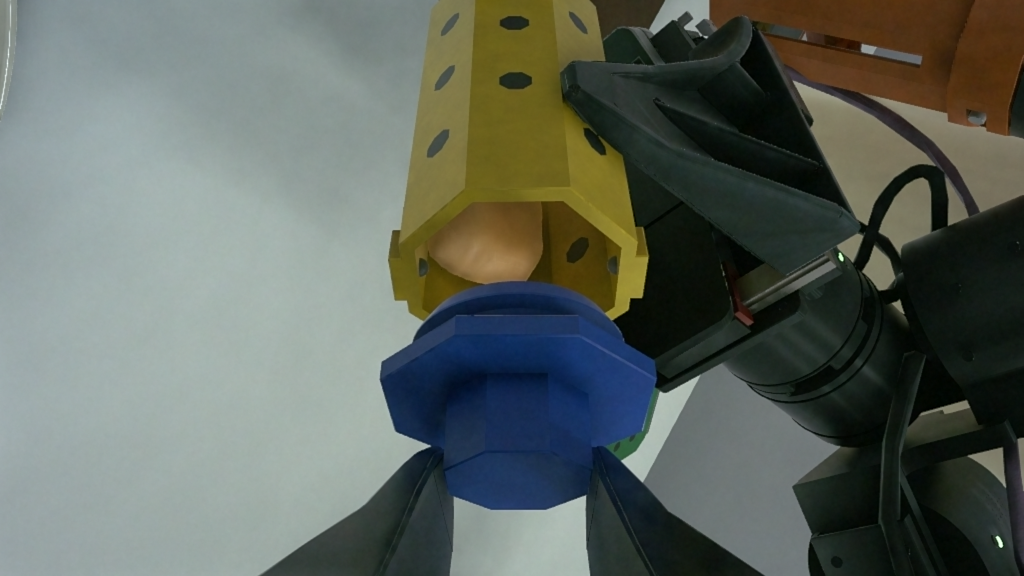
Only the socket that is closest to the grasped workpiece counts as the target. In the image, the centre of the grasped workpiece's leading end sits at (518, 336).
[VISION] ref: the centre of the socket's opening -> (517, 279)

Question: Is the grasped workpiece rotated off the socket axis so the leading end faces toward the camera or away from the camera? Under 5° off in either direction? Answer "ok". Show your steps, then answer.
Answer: Leading end at (518, 336)
20 mm back along its center line: (518, 433)
If it were straight, that would be at (519, 425)
The difference has a component of 9.7 px away from the camera
At about 3.4 px/mm, that's 9.7 / 3.4 = 2.9 mm
Its tail end leans asin(2.9 / 20) = 8° that way, so its leading end points toward the camera
Answer: toward
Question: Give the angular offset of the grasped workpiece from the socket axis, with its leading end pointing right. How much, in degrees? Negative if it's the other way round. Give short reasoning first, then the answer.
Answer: Leading end at (518, 336)
20 mm back along its center line: (518, 433)
If it were straight, that would be at (519, 425)
The difference has a component of 1.7 px left
At about 5.87 px/mm, that's 1.7 / 5.87 = 0.3 mm
Its tail end leans asin(0.3 / 20) = 1° that way, so its leading end points right
Answer: 1
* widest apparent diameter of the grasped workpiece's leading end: 193 px
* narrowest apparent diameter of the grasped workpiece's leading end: 106 px
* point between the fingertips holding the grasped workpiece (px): (516, 430)
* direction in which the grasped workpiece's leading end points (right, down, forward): [0.00, -0.80, 0.60]
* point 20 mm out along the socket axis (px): (519, 356)
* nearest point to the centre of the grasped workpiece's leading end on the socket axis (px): (518, 336)
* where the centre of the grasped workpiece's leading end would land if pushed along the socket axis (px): (517, 278)
